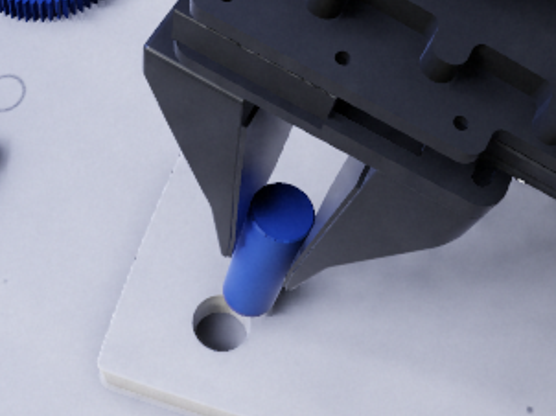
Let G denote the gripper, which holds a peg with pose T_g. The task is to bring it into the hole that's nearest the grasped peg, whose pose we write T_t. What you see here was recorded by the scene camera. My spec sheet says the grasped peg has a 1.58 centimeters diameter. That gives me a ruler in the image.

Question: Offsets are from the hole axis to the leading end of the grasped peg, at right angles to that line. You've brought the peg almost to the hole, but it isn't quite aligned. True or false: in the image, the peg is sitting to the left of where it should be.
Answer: False
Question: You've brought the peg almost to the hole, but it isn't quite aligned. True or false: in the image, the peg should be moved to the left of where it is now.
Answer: True
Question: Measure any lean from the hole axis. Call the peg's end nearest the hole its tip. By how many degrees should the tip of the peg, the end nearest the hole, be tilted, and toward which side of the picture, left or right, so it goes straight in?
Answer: 6° to the right
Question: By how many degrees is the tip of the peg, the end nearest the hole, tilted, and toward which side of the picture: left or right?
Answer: 6° to the left
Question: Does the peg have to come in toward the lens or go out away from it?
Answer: in
